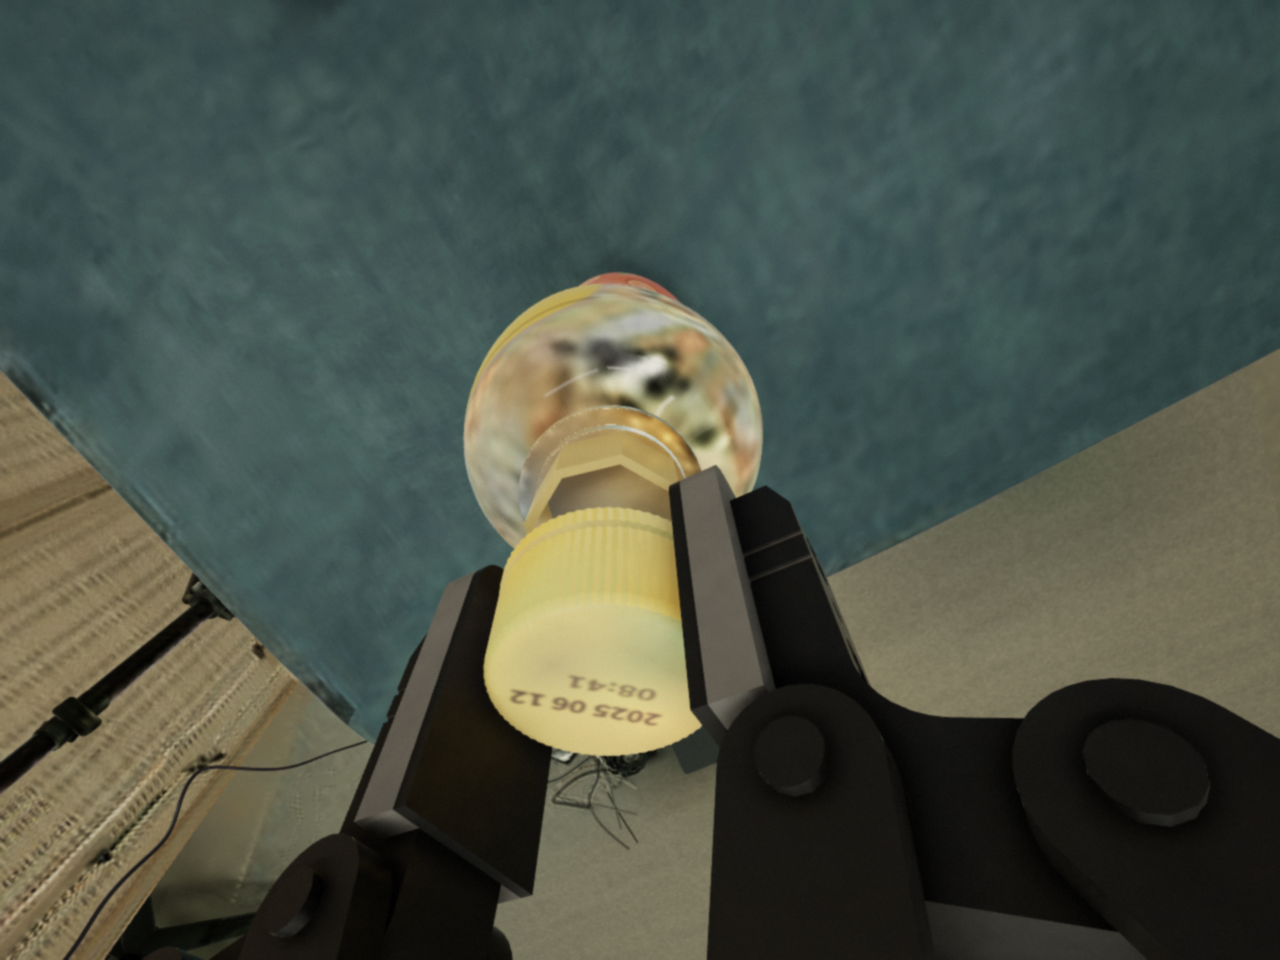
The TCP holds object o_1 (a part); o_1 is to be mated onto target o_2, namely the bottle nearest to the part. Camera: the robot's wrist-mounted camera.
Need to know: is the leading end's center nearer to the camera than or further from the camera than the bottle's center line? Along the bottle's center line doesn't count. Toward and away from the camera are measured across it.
further

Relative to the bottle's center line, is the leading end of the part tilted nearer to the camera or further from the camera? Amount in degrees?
14 degrees nearer

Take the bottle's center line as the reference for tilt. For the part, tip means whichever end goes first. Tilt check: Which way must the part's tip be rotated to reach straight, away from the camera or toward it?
The tip must be rotated 14° away from the camera.

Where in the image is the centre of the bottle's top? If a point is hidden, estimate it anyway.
x=609, y=535

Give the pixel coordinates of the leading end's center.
x=610, y=591

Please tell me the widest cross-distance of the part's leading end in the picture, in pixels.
215

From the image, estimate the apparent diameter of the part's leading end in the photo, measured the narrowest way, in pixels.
155

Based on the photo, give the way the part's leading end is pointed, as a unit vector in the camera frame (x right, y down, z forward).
[-0.01, -0.56, 0.83]

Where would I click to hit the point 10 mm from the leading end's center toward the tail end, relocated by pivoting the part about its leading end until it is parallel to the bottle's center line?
x=608, y=632

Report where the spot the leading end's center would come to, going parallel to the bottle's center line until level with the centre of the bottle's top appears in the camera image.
x=611, y=571
